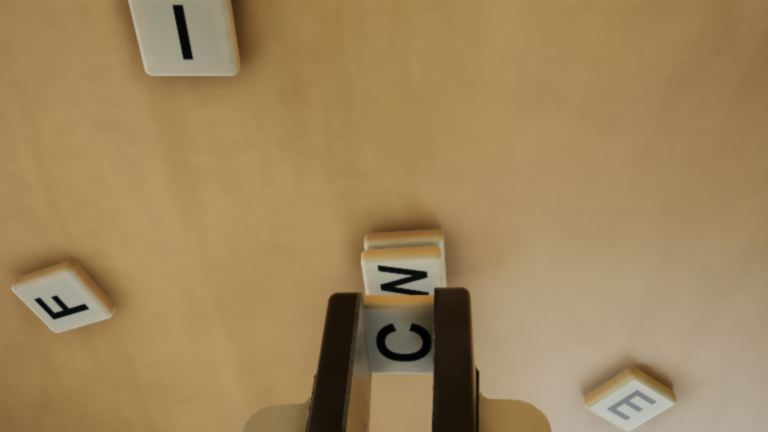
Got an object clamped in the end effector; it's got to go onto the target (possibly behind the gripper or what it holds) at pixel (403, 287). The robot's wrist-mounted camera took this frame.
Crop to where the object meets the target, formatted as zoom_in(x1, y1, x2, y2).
zoom_in(300, 190, 500, 390)
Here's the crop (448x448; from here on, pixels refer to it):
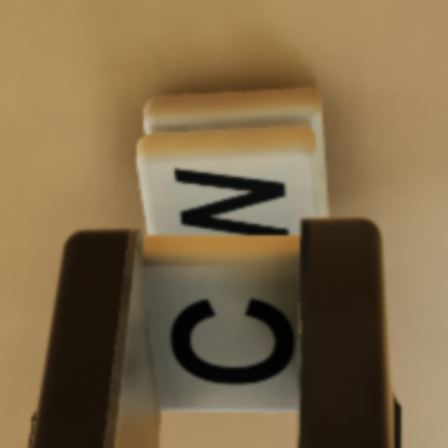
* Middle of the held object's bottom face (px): [233, 311]
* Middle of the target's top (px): [232, 218]
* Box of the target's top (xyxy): [133, 147, 325, 283]
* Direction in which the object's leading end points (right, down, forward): [0.07, -0.47, 0.88]
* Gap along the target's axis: 17.5 mm
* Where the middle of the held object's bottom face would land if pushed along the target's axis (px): [234, 186]

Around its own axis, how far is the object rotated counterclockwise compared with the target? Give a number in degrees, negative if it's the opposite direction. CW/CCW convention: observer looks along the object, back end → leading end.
-2

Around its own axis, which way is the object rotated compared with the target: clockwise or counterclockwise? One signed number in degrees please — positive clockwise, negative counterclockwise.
2

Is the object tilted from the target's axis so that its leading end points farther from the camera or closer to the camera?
Farther

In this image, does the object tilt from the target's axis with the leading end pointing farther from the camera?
Yes

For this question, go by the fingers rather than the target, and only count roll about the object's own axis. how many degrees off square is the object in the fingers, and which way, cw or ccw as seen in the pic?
2° cw

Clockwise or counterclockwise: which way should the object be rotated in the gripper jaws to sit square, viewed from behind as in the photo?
Counterclockwise

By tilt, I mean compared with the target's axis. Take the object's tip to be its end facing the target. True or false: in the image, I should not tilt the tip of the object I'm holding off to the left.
False

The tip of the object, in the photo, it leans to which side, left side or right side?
right

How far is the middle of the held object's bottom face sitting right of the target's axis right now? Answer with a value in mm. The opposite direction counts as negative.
0.2

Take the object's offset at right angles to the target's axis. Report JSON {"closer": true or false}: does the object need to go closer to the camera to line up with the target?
{"closer": false}

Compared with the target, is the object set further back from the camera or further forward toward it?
Further forward
